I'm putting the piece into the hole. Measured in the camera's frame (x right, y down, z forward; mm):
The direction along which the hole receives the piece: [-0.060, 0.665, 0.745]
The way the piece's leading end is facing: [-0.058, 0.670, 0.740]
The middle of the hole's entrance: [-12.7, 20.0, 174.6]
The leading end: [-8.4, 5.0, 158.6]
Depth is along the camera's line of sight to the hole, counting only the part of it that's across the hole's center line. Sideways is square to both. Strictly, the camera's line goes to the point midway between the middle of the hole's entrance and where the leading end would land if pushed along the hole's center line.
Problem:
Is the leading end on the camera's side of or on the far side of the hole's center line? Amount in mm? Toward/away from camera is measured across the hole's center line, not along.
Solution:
Far side, 0.4 mm
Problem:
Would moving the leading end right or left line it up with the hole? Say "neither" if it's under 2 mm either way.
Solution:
Left
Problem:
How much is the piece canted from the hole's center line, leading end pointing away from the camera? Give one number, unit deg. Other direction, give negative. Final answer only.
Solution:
0
